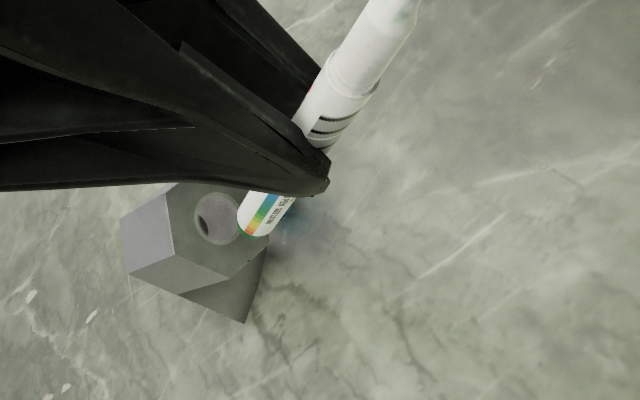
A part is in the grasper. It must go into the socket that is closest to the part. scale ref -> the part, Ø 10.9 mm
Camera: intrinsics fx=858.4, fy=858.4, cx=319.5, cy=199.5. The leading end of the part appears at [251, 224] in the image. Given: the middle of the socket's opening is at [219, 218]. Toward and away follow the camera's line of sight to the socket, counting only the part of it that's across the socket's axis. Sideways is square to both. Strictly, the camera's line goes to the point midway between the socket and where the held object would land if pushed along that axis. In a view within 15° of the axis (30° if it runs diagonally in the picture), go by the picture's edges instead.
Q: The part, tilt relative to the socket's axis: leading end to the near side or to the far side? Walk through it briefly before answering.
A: Leading end at [251, 224]
50 mm back along its center line: [290, 166]
If it were straight, that would be at [346, 186]
The difference has a component of 38.1 px to the near side
At about 3.64 px/mm, that's 38.1 / 3.64 = 10.5 mm
Its rear end leans asin(10.5 / 50) = 12° that way, so its leading end points to the far side
=> Far side

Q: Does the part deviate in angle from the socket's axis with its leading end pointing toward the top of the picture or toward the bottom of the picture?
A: Down

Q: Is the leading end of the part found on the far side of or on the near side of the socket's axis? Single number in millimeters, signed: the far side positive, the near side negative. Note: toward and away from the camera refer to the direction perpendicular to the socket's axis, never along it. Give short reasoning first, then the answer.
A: Leading end at [251, 224], socket at [219, 218]
Gap along the axis ≈ 7.2 mm
Pushed straight in, it lands at [241, 228]
Its miss has a component of 16.1 px to the far side
Scale that way ≈ 3.14 px/mm
Offset = 16.1 / 3.14 = 5.1 mm
=> 5.1

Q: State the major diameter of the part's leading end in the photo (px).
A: 32

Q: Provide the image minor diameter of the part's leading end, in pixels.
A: 30

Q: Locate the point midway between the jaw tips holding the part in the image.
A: [336, 132]

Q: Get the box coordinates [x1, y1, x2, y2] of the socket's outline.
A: [198, 196, 239, 240]

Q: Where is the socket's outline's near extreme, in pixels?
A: [199, 226]

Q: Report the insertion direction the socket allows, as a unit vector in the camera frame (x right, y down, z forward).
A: [-0.50, 0.20, 0.84]

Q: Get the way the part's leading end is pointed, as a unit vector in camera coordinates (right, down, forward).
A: [-0.25, 0.29, 0.92]

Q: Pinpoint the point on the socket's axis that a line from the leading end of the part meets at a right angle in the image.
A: [229, 213]
